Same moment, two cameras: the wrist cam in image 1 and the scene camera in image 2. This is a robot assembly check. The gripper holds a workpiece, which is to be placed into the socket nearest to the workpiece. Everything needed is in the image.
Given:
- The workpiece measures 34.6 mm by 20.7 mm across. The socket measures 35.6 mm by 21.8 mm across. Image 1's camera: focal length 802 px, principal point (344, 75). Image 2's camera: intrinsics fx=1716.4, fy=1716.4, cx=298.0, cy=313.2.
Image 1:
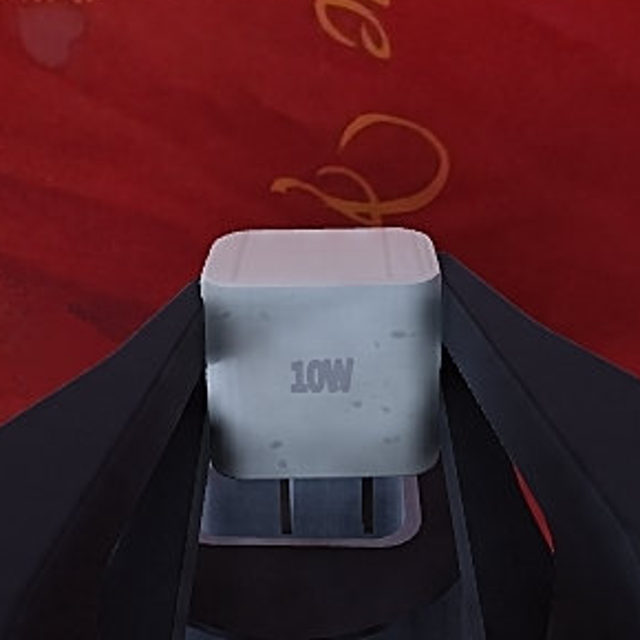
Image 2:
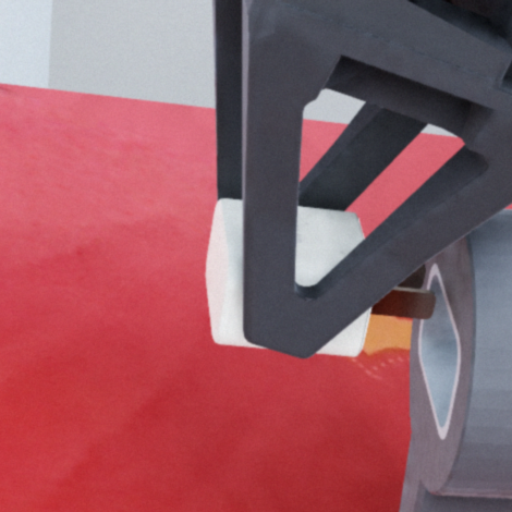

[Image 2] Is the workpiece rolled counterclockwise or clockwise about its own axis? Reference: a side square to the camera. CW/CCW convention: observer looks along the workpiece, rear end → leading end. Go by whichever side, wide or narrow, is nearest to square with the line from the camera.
Clockwise

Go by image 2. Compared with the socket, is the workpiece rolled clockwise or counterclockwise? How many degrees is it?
2° counterclockwise

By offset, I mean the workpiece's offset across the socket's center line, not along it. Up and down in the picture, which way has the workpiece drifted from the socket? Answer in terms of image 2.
Up

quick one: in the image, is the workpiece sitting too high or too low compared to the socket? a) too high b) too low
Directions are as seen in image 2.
a

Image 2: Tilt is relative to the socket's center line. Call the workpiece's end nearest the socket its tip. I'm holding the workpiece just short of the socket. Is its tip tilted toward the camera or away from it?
Away from the camera.

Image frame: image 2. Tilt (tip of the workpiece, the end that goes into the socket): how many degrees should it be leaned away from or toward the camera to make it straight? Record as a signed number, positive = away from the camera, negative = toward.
-2°

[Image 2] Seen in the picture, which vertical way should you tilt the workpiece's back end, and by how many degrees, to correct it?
Down, 2°

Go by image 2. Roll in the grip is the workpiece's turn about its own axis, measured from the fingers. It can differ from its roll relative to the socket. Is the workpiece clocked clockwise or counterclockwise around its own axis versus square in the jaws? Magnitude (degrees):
1° clockwise

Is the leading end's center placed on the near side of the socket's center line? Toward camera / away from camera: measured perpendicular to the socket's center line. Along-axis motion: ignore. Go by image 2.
Yes

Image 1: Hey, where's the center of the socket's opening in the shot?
(301, 493)

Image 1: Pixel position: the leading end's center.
(327, 523)

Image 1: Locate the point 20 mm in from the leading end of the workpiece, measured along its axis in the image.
(325, 410)

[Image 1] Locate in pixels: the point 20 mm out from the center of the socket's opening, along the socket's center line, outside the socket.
(301, 387)

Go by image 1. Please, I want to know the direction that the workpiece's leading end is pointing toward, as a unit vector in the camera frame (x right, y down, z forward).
[0.02, 0.98, 0.19]

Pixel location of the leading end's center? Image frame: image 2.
(428, 290)

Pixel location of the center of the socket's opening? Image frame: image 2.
(438, 349)

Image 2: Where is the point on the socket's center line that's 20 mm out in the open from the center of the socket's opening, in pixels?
(346, 344)

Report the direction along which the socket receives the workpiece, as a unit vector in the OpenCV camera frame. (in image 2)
[0.99, 0.06, 0.13]

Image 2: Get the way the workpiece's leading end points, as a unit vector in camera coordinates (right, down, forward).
[0.98, 0.10, 0.17]

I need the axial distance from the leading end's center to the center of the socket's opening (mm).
3.3

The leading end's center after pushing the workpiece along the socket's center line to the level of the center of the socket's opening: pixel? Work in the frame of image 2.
(443, 291)

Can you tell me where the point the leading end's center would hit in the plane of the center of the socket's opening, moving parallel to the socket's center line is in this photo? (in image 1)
(327, 541)
